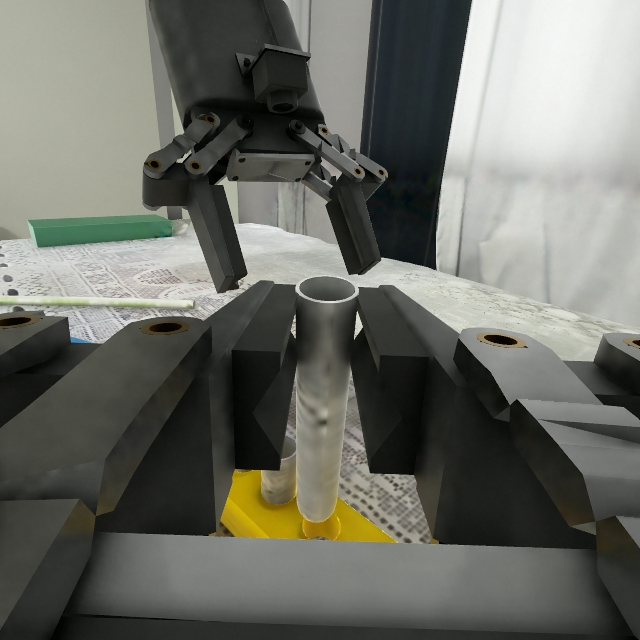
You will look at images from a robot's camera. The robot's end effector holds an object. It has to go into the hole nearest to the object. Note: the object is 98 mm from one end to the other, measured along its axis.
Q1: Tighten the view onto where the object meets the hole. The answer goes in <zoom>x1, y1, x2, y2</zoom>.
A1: <zoom>130, 330, 420, 620</zoom>
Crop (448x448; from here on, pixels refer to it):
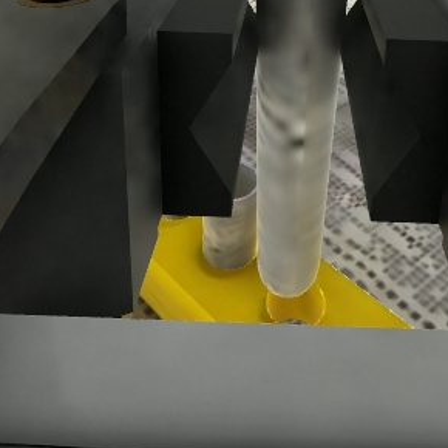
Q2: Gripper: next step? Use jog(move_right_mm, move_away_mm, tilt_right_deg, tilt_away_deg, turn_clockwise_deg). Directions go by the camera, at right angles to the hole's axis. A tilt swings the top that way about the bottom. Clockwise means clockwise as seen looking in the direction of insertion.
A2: jog(2.7, 6.8, 0, 8, 0)
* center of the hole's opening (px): [296, 301]
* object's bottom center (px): [287, 275]
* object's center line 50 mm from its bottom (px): [294, 136]
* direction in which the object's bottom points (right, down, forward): [-0.04, 0.86, 0.51]
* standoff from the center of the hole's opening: 17.8 mm
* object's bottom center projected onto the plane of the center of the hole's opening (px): [284, 323]
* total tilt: 8 degrees
